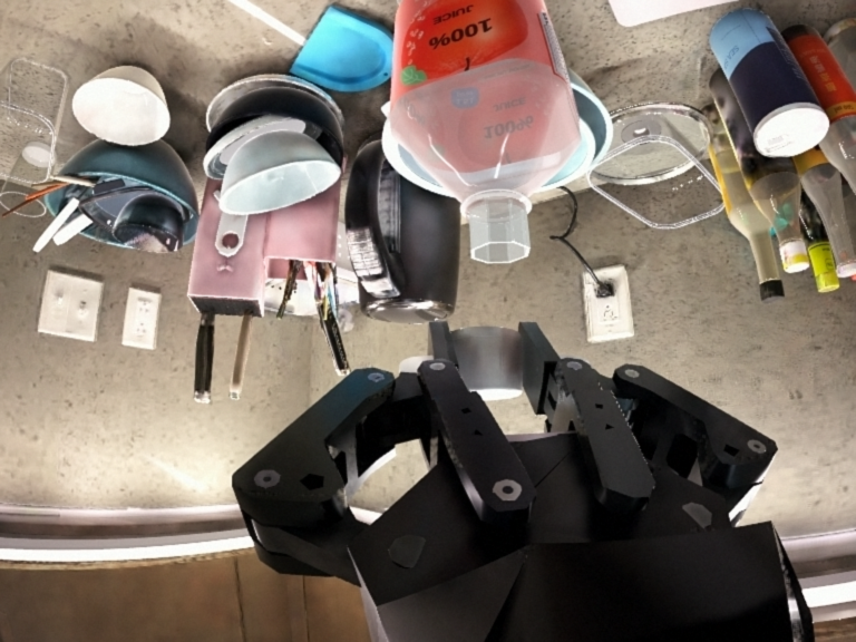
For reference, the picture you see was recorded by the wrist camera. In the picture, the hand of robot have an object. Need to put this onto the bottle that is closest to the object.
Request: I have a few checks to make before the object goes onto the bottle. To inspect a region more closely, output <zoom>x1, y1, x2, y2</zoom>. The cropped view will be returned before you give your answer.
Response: <zoom>310, 190, 560, 440</zoom>
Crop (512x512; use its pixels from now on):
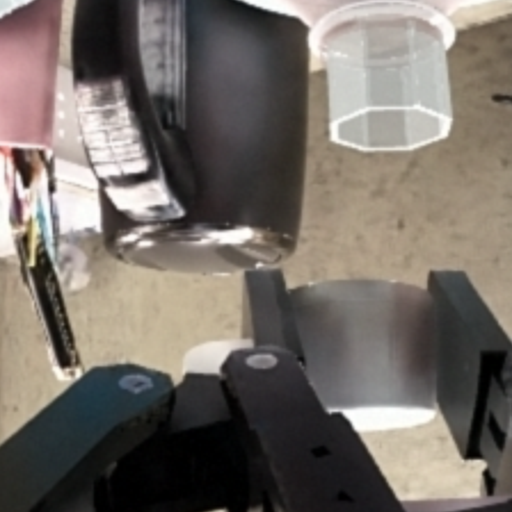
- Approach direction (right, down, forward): [-0.01, -0.98, 0.22]
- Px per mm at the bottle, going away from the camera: 1.7
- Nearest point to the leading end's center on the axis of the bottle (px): [399, 303]
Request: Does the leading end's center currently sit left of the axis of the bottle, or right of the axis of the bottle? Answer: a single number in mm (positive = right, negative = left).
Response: -9.6
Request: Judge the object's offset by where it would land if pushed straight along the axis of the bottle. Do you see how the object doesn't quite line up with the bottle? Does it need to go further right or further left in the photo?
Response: It needs to go further right.
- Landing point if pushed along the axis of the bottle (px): [344, 127]
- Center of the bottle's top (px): [390, 130]
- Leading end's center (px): [350, 302]
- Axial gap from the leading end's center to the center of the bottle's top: 37.0 mm
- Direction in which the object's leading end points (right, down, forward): [0.00, -0.95, 0.31]
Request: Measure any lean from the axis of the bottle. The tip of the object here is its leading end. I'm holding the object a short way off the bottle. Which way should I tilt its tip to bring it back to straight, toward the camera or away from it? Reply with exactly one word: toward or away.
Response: toward
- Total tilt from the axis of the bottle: 5°
